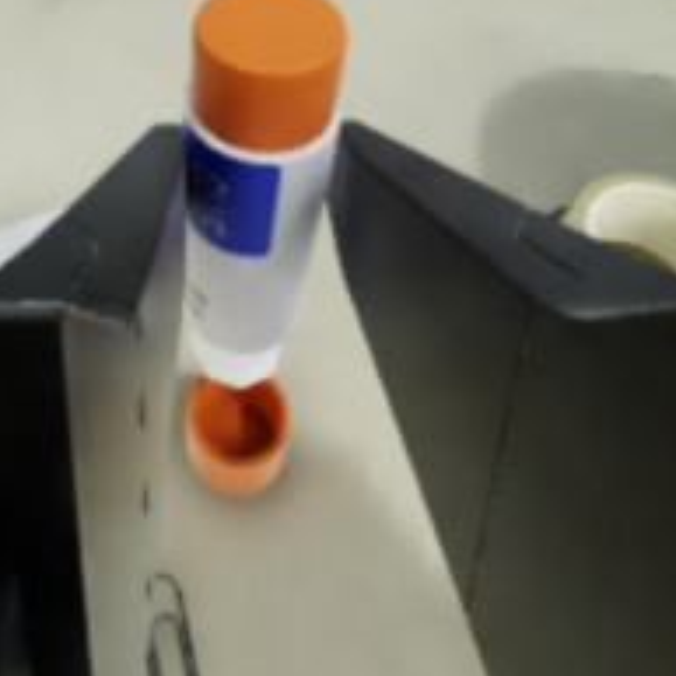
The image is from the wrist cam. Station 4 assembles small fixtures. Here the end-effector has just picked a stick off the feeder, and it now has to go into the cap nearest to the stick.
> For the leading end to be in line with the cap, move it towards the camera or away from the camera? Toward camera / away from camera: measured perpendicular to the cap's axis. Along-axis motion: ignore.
towards
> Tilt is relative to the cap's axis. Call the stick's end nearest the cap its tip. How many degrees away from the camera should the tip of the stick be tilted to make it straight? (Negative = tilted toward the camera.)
1.9°
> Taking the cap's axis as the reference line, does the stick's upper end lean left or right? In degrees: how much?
0.6° right
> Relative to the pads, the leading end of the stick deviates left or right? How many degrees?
0.0°
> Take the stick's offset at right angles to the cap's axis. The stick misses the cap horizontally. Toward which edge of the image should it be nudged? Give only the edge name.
right
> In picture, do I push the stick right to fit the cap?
Yes
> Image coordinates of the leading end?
(236, 344)
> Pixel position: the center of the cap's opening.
(238, 412)
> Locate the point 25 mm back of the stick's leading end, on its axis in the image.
(244, 270)
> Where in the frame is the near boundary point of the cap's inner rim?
(234, 458)
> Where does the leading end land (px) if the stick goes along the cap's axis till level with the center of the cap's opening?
(232, 399)
